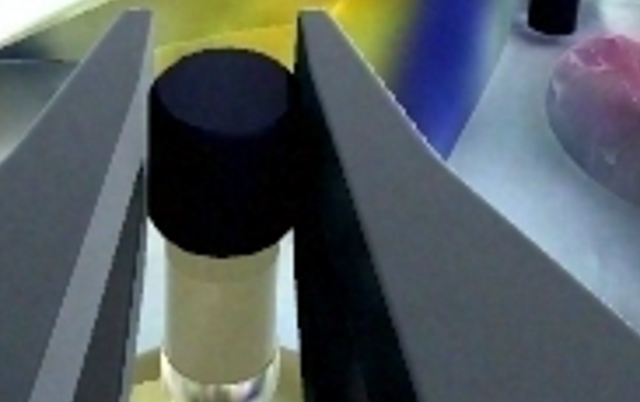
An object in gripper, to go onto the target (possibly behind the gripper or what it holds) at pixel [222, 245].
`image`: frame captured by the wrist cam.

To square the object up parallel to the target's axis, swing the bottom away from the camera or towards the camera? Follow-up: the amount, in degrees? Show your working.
If it were straight, the object would be seen about 55° from end-on
It's seen about 49° from end-on
Its rear end leans 55 - 49 = 6° towards the camera, so its bottom points away from the camera
Final answer: 6 deg towards
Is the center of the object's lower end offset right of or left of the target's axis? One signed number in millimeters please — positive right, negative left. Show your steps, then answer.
Bottom at (224, 205), target at (222, 245)
Gap along the axis ≈ 5.1 mm
Pushed straight on, it lands at (223, 250)
Its miss has a component of 0.5 px right
Scale that way ≈ 10.01 px/mm
Offset = 0.5 / 10.01 = 0.0 mm
Final answer: 0.0
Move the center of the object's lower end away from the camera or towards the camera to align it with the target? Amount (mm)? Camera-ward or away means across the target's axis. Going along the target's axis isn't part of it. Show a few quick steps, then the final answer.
Bottom at (224, 205), target at (222, 245)
Gap along the axis ≈ 5.1 mm
Pushed straight on, it lands at (223, 250)
Its miss has a component of 4.6 px towards the camera
Scale that way ≈ 6.45 px/mm
Offset = 4.6 / 6.45 = 0.7 mm
Final answer: 0.7 mm away
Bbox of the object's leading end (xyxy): [147, 155, 301, 263]
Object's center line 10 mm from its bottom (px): (226, 121)
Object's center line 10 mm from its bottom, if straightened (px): (226, 115)
